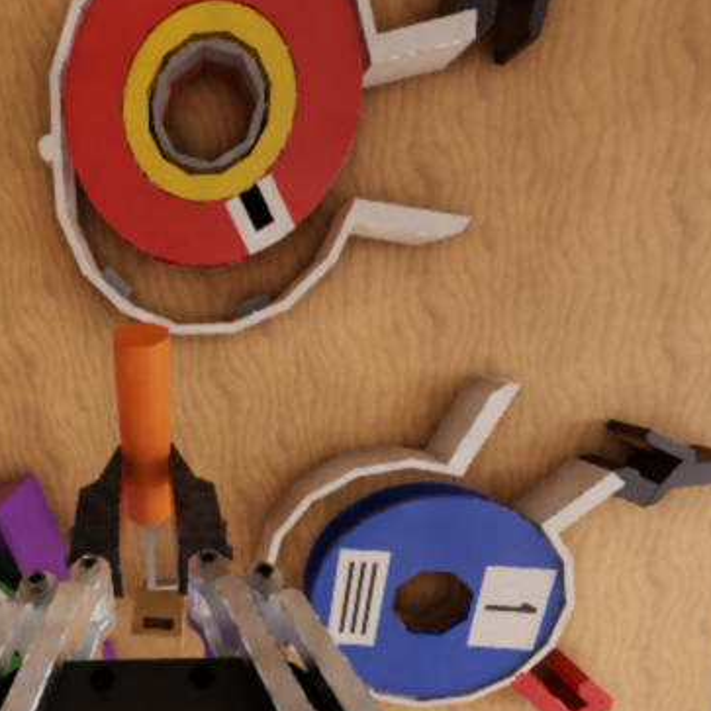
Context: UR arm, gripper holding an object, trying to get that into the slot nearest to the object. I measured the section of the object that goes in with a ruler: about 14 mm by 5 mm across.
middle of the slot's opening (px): [157, 623]
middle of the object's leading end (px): [162, 585]
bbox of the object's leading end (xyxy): [146, 580, 177, 590]
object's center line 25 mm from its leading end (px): [161, 550]
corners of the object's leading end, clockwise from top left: [146, 581], [176, 580], [177, 589], [147, 590]
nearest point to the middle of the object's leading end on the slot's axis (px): [156, 590]
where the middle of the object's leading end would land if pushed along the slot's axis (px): [163, 618]
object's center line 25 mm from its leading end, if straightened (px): [160, 548]

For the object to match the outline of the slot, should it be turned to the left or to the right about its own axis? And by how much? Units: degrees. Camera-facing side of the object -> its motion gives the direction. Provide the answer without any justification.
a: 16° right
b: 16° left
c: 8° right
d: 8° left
d

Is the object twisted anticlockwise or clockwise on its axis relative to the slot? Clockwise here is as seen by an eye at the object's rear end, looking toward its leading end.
anticlockwise

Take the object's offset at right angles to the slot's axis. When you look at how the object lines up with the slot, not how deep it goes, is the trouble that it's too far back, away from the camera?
Yes

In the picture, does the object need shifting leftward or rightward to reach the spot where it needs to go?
It needs shifting leftward.

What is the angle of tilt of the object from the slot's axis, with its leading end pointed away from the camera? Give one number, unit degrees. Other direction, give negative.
+2
